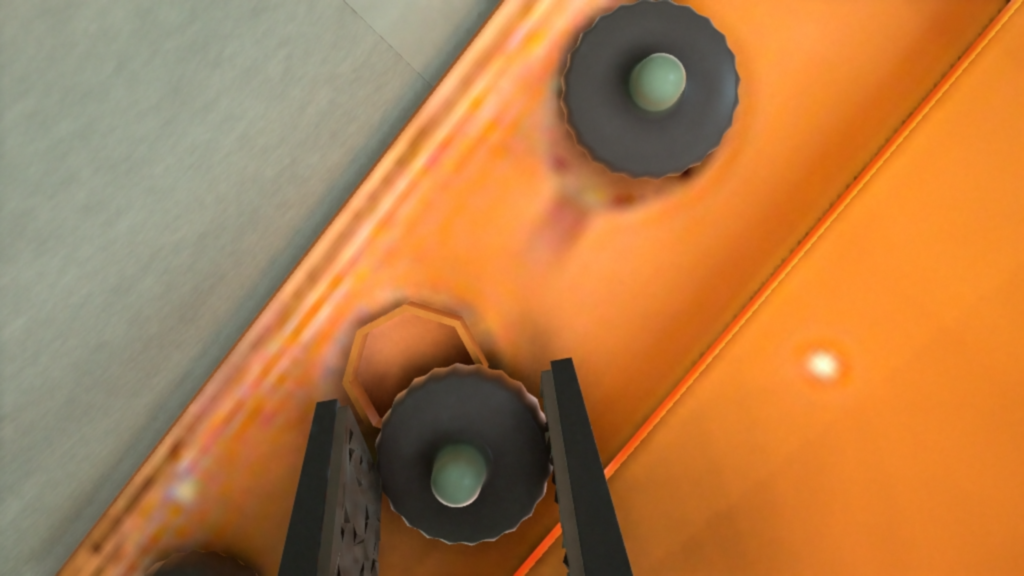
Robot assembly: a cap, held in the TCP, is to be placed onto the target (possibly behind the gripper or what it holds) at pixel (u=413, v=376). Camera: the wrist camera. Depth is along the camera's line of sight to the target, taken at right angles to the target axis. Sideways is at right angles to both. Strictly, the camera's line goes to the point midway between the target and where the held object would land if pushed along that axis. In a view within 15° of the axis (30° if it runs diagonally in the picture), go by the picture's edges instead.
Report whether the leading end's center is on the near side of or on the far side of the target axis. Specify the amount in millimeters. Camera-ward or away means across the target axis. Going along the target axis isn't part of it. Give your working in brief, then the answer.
Leading end at (466, 447), target at (413, 376)
Gap along the axis ≈ 3.1 mm
Pushed straight on, it lands at (468, 442)
Its miss has a component of 33.2 px to the far side
Scale that way ≈ 4.63 px/mm
Offset = 33.2 / 4.63 = 7.2 mm
Answer: 7.2 mm to the far side
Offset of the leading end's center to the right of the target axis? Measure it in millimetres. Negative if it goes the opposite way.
16.6
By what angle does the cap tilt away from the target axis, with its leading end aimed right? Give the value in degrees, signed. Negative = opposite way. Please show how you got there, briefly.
Leading end at (466, 447)
20 mm back along its center line: (457, 478)
If it were straight, that would be at (455, 479)
The difference has a component of 1.0 px right
At about 5.46 px/mm, that's 1.0 / 5.46 = 0.2 mm
Its rear end leans asin(0.2 / 20) = 1° that way, so its leading end points left
Answer: -1
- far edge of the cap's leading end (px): (427, 521)
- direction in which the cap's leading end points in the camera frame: [0.03, -0.10, 0.99]
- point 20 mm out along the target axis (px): (395, 399)
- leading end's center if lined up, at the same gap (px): (411, 380)
